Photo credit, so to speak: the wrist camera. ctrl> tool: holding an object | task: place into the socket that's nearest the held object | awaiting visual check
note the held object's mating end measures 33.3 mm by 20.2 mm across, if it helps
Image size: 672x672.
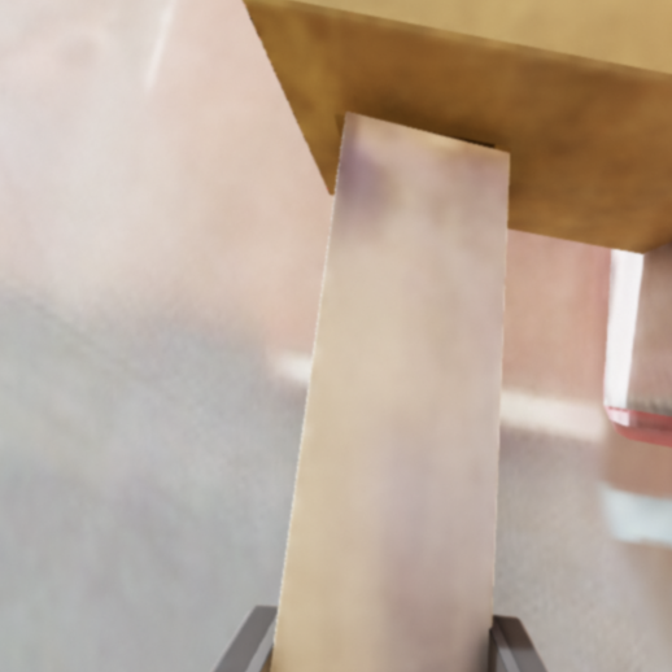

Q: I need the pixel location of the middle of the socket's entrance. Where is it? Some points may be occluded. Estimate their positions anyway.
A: (420, 164)
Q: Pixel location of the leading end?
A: (420, 164)
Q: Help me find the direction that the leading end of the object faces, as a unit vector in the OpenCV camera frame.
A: [0.09, -0.98, 0.18]
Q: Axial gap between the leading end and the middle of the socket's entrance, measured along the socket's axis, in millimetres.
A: 5 mm
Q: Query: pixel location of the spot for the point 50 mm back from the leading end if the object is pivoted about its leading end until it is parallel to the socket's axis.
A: (376, 389)
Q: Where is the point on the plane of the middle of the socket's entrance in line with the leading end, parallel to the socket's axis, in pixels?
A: (424, 142)
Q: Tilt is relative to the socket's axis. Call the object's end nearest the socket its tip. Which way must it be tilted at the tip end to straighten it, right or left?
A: right
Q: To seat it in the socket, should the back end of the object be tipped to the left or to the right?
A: left
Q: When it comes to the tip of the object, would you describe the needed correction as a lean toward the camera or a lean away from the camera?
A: Toward
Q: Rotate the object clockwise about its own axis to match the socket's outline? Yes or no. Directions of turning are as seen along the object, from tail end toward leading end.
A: No
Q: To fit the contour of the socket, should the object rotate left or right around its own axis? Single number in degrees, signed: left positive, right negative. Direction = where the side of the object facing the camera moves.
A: +10.4
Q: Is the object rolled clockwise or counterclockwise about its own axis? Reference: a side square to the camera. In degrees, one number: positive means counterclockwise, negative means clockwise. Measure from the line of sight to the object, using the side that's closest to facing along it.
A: -10.4
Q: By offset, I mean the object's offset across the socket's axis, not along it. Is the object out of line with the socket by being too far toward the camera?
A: Yes
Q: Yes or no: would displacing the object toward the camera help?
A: No
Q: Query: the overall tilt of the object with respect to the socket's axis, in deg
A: 8.0°
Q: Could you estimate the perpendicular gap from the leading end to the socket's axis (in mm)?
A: 9 mm
